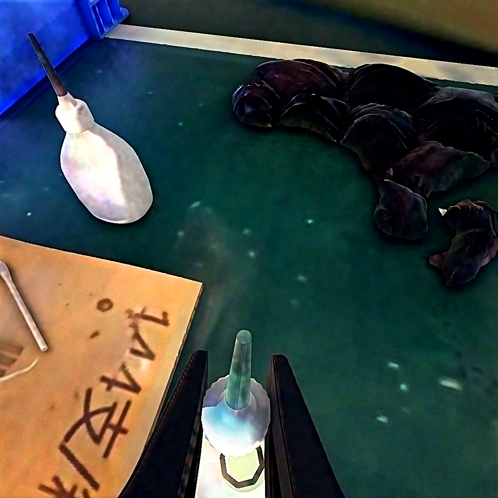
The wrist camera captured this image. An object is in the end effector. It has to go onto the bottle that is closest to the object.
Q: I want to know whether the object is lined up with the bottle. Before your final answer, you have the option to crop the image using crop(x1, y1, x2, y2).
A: crop(120, 278, 340, 498)
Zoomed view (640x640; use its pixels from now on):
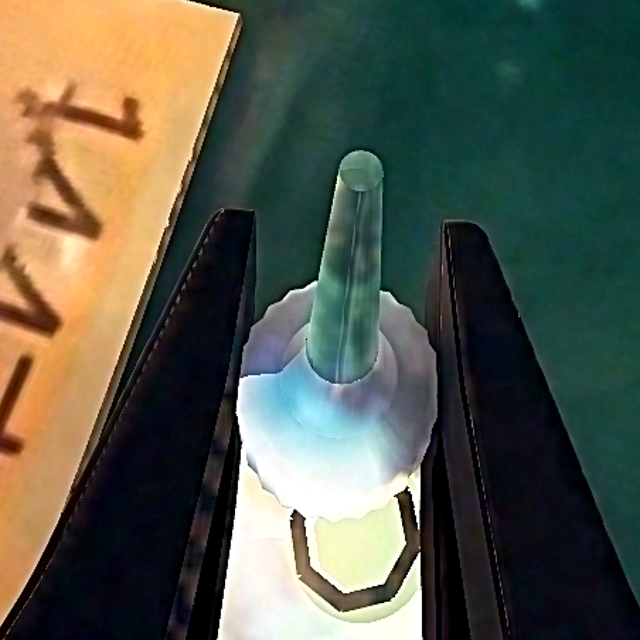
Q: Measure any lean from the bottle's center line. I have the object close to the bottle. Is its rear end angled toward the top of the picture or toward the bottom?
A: Top
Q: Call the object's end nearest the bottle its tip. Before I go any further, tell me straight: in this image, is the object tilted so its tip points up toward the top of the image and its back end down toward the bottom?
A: No
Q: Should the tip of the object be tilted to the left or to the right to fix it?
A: The tip should be tilted to the right.
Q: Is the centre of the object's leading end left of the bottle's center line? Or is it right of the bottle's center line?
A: left
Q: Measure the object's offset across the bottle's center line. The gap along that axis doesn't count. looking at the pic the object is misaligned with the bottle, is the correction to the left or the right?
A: to the right
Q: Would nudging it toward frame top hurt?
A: Yes
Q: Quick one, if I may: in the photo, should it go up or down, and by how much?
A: Down, 8 mm
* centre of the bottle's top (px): (354, 532)
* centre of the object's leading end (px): (334, 413)
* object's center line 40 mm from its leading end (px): (354, 223)
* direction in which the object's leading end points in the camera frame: [-0.06, 0.63, 0.77]
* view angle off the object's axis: 13.7°
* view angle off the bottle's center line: 4.4°
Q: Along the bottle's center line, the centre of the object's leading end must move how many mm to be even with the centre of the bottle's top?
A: Hard to tell from nearly end-on: roughly 8 to 20 mm. A side view would help.
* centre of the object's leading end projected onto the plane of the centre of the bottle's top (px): (347, 433)
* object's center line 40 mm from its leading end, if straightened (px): (269, 308)
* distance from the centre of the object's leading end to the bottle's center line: 8 mm
